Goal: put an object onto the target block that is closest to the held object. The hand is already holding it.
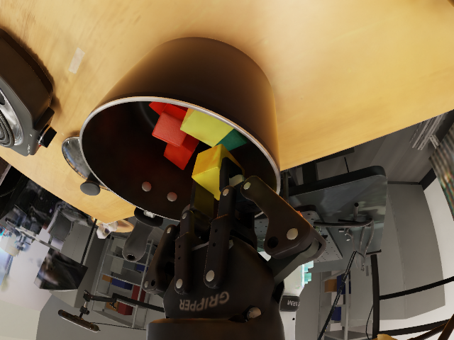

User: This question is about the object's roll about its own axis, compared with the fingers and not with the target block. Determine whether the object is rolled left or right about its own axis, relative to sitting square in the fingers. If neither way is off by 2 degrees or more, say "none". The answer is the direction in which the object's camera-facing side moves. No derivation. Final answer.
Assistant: right
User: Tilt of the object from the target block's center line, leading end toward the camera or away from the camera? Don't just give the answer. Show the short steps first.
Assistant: Leading end at (221, 161)
20 mm back along its center line: (219, 178)
If it were straight, that would be at (218, 179)
The difference has a component of 1.3 px toward the camera
At about 0.61 px/mm, that's 1.3 / 0.61 = 2.1 mm
Its rear end leans asin(2.1 / 20) = 6° that way, so its leading end points away from the camera
Answer: away
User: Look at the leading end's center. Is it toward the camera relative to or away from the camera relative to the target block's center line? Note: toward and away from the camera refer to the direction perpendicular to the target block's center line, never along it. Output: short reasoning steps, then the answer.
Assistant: Leading end at (221, 161), target block at (225, 139)
Gap along the axis ≈ 27.0 mm
Pushed straight on, it lands at (225, 141)
Its miss has a component of 1.7 px away from the camera
Scale that way ≈ 0.67 px/mm
Offset = 1.7 / 0.67 = 2.5 mm
Answer: away
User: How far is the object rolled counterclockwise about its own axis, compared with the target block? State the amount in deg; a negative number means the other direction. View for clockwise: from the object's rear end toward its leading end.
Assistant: -5
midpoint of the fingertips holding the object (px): (216, 173)
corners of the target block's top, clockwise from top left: (204, 136), (228, 123), (247, 143), (224, 153)
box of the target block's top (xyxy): [204, 123, 247, 153]
